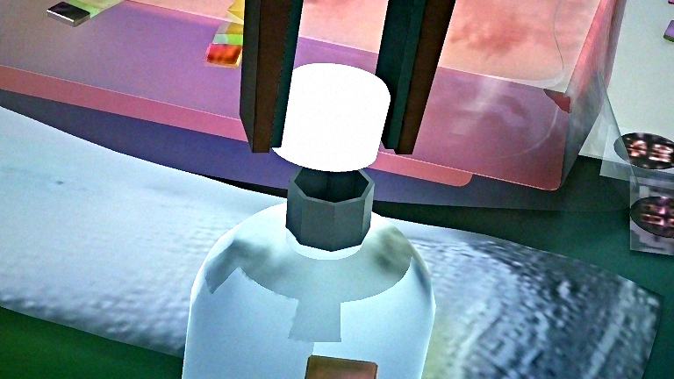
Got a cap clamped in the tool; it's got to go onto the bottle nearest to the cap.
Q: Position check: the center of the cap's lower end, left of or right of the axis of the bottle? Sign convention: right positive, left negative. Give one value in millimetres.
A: -3
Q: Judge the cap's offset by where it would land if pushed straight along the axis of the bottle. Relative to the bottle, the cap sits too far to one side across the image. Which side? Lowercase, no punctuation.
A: left
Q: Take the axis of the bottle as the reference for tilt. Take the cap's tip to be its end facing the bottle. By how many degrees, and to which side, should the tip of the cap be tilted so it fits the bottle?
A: 4° to the right
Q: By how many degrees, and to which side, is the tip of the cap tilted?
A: 4° to the left
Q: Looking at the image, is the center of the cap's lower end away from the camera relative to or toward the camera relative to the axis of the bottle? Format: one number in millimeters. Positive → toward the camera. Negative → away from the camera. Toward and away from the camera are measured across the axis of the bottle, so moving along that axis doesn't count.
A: 13
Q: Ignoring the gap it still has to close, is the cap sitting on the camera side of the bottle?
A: Yes
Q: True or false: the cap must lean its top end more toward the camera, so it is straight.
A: True
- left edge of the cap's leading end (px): (269, 139)
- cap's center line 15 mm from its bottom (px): (331, 94)
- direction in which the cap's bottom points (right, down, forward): [-0.14, 0.89, 0.44]
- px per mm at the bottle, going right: 3.7
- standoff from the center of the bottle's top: 19 mm
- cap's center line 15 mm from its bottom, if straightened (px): (327, 96)
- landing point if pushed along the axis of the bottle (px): (319, 207)
